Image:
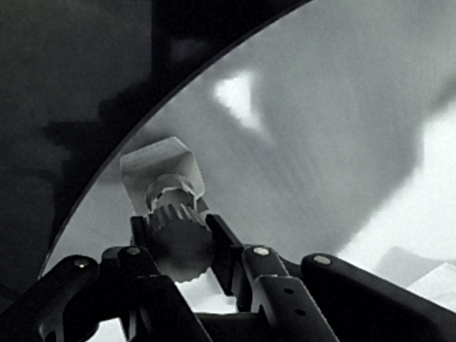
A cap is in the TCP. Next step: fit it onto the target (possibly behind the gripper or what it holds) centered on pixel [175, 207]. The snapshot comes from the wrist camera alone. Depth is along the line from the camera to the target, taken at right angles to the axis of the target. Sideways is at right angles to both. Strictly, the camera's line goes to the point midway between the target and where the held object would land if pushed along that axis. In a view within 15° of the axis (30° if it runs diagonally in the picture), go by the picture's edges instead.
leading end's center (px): (172, 234)
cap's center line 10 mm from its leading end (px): (176, 243)
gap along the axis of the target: 38.6 mm
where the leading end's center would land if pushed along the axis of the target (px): (161, 206)
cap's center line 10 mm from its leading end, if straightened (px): (176, 243)
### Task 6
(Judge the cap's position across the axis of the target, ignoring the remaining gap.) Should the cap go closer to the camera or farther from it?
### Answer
Farther
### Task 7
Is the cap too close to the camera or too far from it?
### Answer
Too close
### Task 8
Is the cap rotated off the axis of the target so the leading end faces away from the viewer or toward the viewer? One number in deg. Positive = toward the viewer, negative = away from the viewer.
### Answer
0
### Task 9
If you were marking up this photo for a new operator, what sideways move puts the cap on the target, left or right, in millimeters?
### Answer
Right, 7.2 mm
